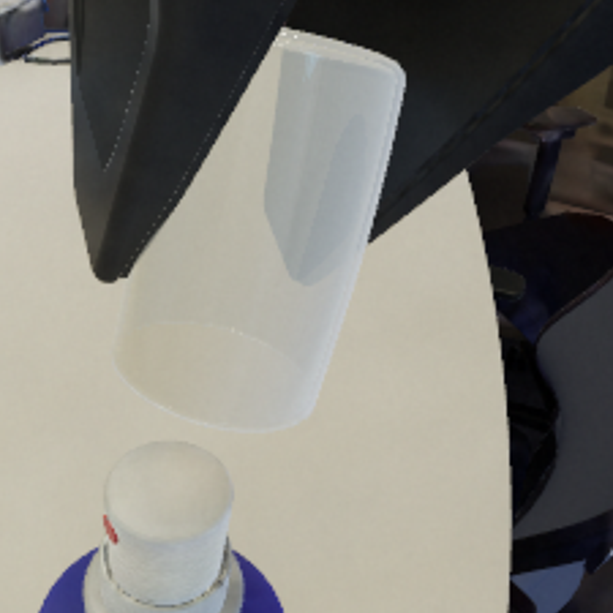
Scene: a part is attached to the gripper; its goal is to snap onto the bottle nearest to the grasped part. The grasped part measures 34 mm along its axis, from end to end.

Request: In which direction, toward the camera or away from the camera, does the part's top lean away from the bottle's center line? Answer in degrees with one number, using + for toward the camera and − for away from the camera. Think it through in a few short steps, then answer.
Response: If it were straight, the part would be seen about 48° from end-on
It's seen about 62° from end-on
Its top leans 62 - 48 = 14° away from the camera, so its leading end points toward the camera
Answer: -14

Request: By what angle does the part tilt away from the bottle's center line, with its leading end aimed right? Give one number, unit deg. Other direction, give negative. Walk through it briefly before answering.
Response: Leading end at [214, 370]
30 mm back along its center line: [282, 78]
If it were straight, that would be at [226, 85]
The difference has a component of 64.1 px right
At about 11.69 px/mm, that's 64.1 / 11.69 = 5.5 mm
Its top leans asin(5.5 / 30) = 11° that way, so its leading end points left
Answer: -11

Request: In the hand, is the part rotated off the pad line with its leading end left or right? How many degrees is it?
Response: 0°

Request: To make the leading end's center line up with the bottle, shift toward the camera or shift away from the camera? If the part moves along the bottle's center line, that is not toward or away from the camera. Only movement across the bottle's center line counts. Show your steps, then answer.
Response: Leading end at [214, 370], bottle at [168, 487]
Gap along the axis ≈ 22.6 mm
Pushed straight on, it lands at [202, 497]
Its miss has a component of 8.6 px toward the camera
Scale that way ≈ 6.11 px/mm
Offset = 8.6 / 6.11 = 1.4 mm
Answer: Away

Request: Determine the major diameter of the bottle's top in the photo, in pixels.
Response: 131

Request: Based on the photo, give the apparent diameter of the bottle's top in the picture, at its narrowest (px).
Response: 105

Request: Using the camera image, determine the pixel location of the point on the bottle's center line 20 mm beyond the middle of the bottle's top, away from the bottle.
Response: [172, 376]

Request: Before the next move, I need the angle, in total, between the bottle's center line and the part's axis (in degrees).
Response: 17
